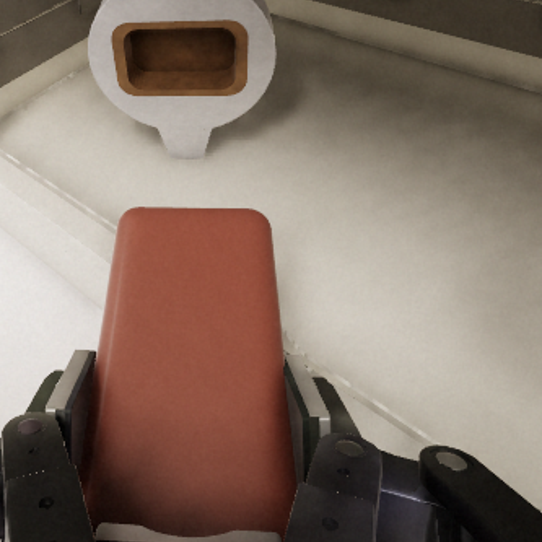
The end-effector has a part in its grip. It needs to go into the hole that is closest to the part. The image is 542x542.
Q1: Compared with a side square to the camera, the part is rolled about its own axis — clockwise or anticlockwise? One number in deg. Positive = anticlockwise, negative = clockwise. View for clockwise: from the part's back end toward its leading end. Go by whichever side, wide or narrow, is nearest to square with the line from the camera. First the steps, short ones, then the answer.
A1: Across its leading end, its midline runs from (131, 225) to (258, 227)
Square to the camera, that would run from (131, 223) to (258, 229)
So it's rolled about 3° anticlockwise
=> 3
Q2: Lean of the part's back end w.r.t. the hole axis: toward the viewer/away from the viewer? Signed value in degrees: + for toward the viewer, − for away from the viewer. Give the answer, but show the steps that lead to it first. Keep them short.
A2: Leading end at (194, 226)
50 mm back along its center line: (190, 366)
If it were straight, that would be at (186, 358)
The difference has a component of 7.9 px away from the viewer
At about 1.62 px/mm, that's 7.9 / 1.62 = 4.9 mm
Its back end leans asin(4.9 / 50) = 6° that way, so its leading end points toward the viewer
=> -6
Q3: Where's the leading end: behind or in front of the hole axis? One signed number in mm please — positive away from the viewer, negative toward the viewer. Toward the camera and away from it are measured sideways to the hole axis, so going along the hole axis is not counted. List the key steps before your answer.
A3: Leading end at (194, 226), hole at (179, 60)
Gap along the axis ≈ 99.9 mm
Pushed straight in, it lands at (203, 78)
Its miss has a component of 15.4 px away from the viewer
Scale that way ≈ 1.59 px/mm
Offset = 15.4 / 1.59 = 9.7 mm
=> 9.7
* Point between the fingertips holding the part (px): (188, 373)
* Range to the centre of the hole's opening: 26.8 cm
